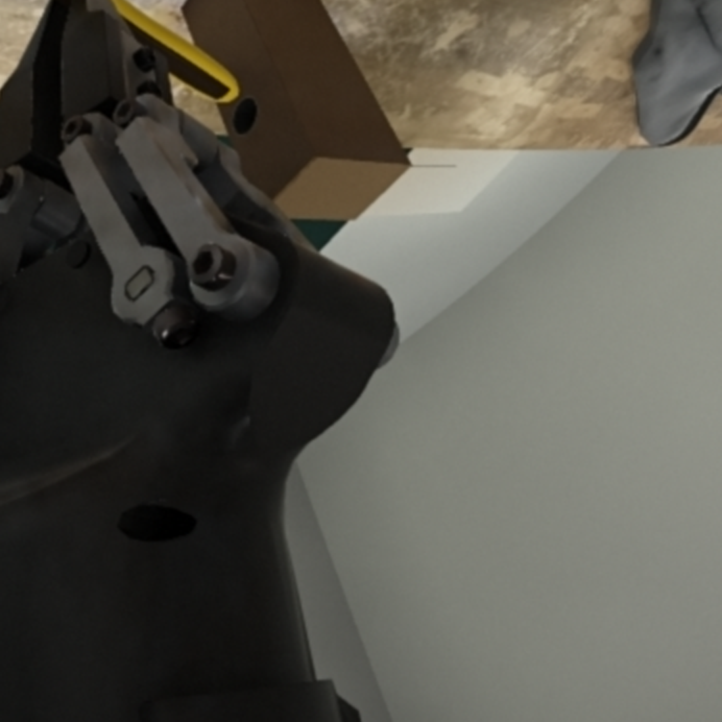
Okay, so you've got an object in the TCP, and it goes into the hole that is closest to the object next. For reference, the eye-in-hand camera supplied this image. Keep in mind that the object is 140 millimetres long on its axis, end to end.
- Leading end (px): (232, 95)
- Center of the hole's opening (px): (244, 116)
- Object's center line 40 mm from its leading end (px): (144, 35)
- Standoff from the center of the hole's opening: 12.0 mm
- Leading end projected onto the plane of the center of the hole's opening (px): (264, 100)

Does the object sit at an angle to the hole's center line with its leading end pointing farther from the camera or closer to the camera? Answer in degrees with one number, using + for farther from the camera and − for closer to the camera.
11

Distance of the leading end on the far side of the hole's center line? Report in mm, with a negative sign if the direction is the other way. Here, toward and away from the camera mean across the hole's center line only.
-8.5

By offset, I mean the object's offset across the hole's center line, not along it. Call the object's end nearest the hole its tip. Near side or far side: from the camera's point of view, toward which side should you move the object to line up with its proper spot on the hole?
Far side

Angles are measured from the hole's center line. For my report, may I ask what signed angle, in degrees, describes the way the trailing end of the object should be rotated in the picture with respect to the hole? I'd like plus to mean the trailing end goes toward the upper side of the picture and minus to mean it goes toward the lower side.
-17°

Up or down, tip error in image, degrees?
Down 17°
